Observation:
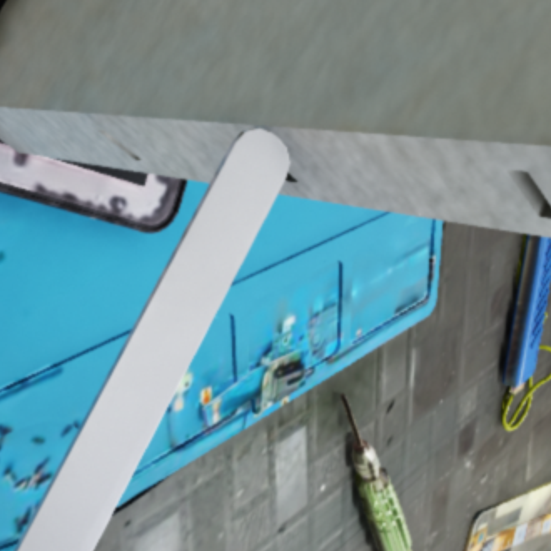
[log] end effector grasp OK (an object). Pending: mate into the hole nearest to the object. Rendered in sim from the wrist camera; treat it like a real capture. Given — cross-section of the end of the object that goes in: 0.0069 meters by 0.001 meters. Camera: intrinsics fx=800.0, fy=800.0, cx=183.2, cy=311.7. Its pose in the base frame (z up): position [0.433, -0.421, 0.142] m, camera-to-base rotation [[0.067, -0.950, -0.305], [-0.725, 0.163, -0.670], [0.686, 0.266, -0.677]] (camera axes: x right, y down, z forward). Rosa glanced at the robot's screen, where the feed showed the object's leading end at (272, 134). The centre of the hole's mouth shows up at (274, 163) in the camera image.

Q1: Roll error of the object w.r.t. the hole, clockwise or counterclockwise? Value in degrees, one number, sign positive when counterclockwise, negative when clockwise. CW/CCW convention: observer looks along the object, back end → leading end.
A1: 17.1
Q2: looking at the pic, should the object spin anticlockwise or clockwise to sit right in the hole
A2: clockwise
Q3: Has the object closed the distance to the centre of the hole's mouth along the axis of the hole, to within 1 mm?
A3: Yes
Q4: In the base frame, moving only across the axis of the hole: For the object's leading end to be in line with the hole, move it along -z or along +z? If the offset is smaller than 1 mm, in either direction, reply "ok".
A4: -z
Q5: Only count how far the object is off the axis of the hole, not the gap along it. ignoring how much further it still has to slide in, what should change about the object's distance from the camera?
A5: make it farther
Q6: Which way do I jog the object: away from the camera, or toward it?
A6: away
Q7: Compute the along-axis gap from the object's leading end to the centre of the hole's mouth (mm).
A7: 0 mm
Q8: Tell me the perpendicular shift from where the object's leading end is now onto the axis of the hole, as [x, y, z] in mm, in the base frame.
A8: [-4.3, -6.4, -5.0]
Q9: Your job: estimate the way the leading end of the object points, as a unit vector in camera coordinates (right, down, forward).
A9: [0.46, -0.88, 0.10]
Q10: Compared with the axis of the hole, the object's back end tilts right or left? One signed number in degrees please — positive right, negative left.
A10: -0.4
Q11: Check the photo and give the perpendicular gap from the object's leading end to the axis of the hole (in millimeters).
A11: 9 mm
